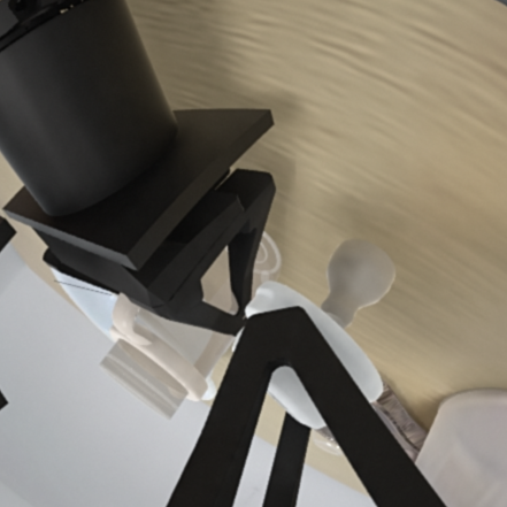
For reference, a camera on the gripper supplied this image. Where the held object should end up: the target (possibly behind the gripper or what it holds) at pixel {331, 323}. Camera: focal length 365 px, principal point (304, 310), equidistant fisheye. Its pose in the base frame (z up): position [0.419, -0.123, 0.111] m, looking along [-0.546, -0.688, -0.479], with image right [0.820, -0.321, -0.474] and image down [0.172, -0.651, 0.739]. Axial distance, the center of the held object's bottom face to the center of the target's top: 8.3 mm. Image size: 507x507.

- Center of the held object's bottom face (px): (321, 339)
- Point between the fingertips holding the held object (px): (297, 349)
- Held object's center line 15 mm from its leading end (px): (289, 373)
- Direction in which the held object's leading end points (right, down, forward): [0.68, -0.69, 0.26]
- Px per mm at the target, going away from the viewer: 1.4
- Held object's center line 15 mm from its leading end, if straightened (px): (298, 378)
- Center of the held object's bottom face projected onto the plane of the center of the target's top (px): (332, 320)

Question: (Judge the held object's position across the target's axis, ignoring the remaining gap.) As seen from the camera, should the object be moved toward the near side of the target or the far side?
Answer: far

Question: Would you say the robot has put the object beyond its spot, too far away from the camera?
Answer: No

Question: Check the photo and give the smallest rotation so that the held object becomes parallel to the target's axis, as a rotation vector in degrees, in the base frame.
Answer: [-3, 17, 0]

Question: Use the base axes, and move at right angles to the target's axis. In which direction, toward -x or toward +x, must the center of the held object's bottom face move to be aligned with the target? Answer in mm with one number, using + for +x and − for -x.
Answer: -1.1

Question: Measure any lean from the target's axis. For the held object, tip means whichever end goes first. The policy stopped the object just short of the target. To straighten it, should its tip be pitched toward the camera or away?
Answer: Its tip should be pitched away from the camera.

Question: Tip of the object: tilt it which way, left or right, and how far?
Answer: 13° to the left

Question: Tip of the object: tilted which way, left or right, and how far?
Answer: 13° to the right
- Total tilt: 17 deg
